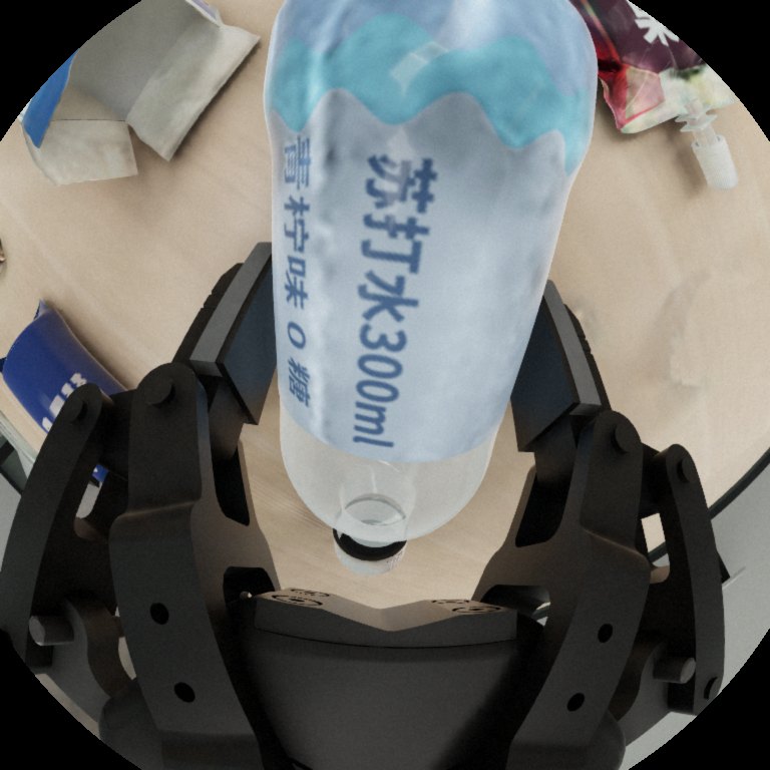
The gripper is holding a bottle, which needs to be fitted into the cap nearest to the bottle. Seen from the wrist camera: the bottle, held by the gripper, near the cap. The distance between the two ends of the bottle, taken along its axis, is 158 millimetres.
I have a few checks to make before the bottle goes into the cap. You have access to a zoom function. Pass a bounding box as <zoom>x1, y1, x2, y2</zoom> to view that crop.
<zoom>170, 300, 520, 650</zoom>
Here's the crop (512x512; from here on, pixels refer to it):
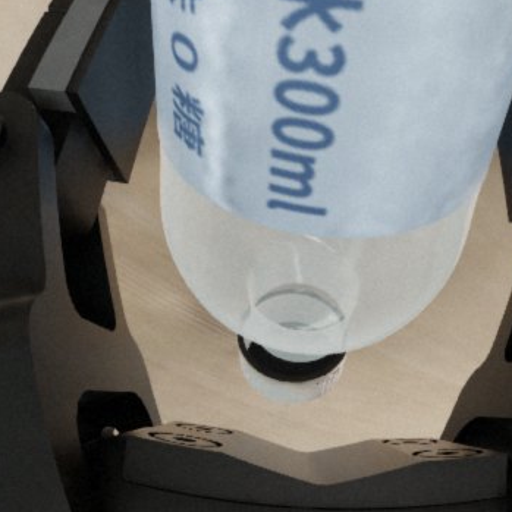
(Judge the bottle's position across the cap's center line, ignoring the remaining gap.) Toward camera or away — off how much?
2.0 mm away from the camera.
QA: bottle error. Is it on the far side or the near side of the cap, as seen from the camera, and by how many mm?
Far side, 2.0 mm
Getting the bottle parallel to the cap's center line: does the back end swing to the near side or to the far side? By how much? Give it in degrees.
Far side, 3°
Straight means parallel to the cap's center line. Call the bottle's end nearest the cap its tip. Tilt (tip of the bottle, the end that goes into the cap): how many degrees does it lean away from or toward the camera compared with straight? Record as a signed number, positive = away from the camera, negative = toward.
3°
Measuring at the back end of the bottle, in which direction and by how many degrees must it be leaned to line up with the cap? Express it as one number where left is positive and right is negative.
+2°
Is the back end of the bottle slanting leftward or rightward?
It slants rightward.
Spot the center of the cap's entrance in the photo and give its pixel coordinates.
(293, 332)
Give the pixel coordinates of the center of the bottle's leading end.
(298, 320)
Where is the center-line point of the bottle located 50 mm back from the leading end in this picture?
(316, 190)
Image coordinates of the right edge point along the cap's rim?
(343, 334)
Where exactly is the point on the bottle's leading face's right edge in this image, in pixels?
(345, 323)
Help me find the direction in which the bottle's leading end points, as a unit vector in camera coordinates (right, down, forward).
[-0.09, 0.81, 0.58]
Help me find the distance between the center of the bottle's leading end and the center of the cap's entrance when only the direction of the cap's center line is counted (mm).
3.3 mm
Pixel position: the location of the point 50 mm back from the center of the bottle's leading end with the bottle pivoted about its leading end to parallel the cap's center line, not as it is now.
(306, 182)
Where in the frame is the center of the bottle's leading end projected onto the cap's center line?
(293, 326)
